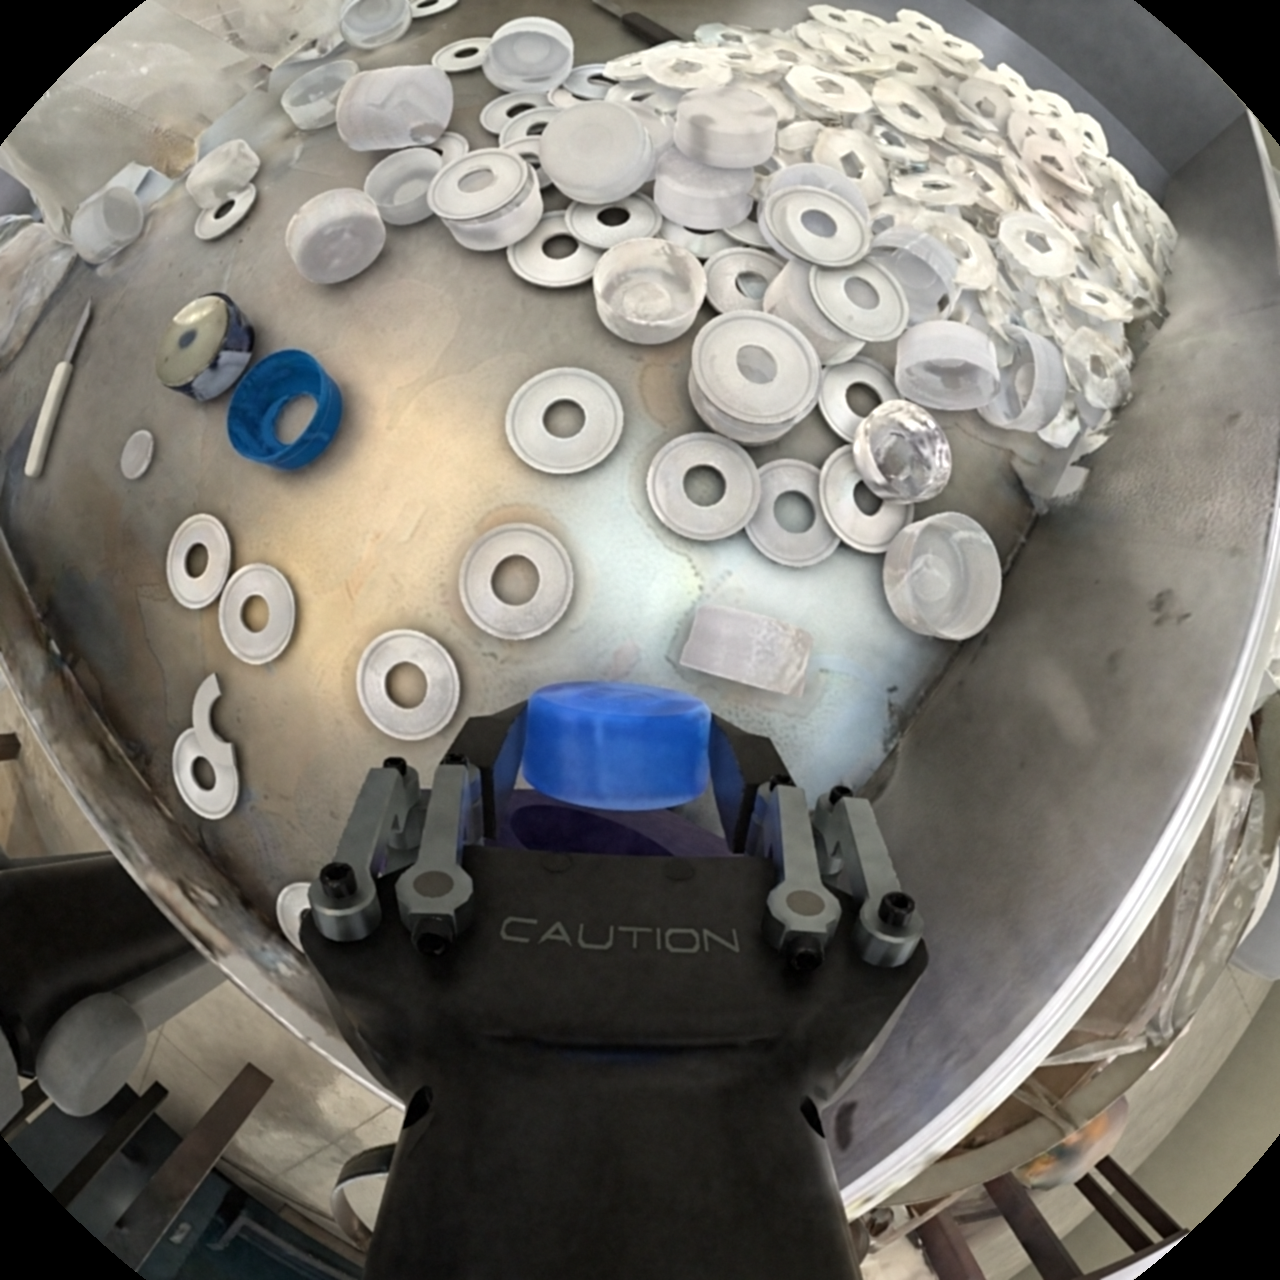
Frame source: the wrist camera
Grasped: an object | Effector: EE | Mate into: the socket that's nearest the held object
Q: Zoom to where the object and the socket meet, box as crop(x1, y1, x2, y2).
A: crop(380, 600, 730, 950)
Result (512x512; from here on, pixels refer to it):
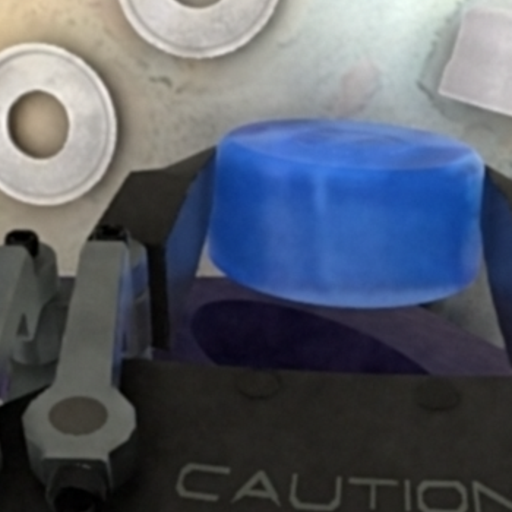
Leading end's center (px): (343, 255)
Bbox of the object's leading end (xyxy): [206, 215, 478, 308]
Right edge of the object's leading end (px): (479, 268)
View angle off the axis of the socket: 69°
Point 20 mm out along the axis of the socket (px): (354, 279)
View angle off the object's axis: 71°
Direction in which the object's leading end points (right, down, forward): [-0.08, 0.99, 0.09]
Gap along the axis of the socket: 24 mm
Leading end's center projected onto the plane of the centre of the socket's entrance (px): (306, 351)
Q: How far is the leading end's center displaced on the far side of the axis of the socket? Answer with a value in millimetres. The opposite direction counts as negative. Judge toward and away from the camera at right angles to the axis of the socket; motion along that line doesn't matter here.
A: 2
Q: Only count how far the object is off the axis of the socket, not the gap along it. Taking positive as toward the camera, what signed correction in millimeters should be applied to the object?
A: +2 mm
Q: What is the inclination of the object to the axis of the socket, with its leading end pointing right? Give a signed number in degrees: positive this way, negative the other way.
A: 15
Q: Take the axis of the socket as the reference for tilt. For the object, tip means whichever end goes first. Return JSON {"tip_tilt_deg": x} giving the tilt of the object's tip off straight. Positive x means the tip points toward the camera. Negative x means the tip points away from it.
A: {"tip_tilt_deg": -7}
